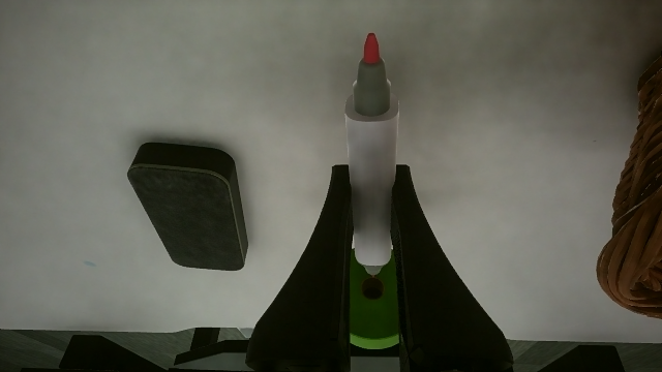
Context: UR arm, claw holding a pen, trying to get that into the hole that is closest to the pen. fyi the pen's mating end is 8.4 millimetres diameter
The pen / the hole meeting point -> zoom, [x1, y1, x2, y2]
[330, 230, 440, 340]
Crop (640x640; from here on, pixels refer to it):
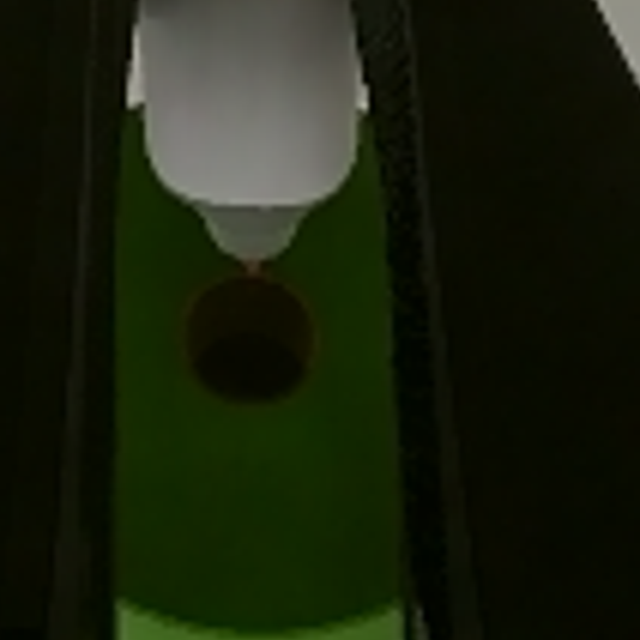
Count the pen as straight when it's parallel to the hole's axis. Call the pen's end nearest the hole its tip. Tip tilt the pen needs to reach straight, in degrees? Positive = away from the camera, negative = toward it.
+6°
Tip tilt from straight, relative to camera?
6° toward the camera.
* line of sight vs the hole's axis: 23°
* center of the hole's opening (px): (248,337)
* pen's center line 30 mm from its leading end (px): (250,66)
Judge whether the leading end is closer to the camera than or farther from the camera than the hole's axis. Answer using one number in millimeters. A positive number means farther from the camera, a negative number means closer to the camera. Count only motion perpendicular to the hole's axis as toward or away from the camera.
1.9
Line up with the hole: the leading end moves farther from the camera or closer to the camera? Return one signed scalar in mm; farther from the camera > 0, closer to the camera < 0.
-1.9
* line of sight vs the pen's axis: 30°
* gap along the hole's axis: 9.4 mm
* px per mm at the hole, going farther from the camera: 10.9
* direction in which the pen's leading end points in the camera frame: [0.08, 0.69, 0.72]
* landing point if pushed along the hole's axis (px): (252,316)
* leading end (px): (252,271)
